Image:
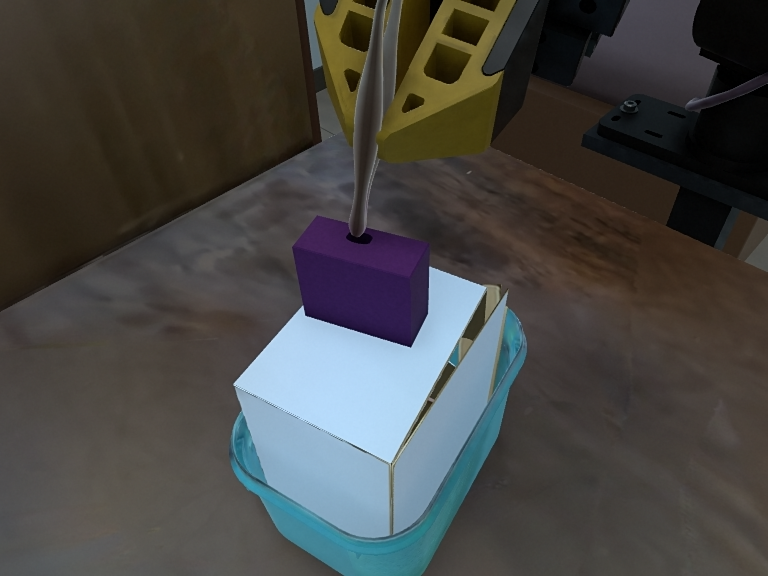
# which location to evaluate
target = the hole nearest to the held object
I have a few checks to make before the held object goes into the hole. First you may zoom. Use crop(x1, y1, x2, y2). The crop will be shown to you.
crop(310, 170, 420, 280)
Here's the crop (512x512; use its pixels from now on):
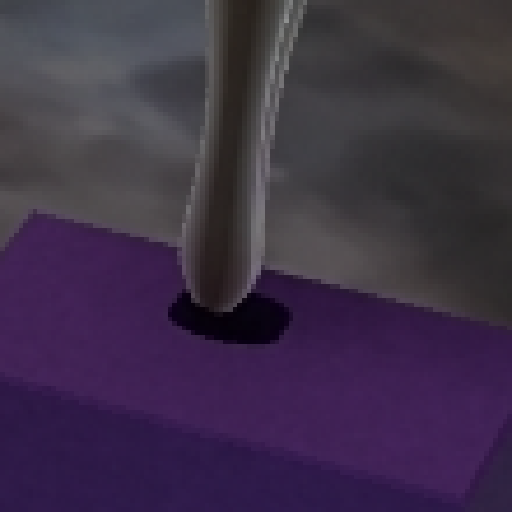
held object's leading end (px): (214, 300)
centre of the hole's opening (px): (229, 314)
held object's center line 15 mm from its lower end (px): (235, 152)
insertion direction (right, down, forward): [0.04, 0.70, 0.71]
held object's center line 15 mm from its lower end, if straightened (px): (199, 141)
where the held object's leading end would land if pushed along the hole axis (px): (216, 327)
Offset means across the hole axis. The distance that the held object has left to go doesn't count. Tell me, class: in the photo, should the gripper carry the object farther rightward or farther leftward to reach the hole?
It should carry it farther rightward.
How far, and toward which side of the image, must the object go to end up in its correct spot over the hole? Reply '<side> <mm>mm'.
right 1.1mm
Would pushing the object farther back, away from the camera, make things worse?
No
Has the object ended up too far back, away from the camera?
No
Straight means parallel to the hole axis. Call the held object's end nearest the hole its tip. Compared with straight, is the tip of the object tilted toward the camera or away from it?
The tip is tilted 5° away from the camera.
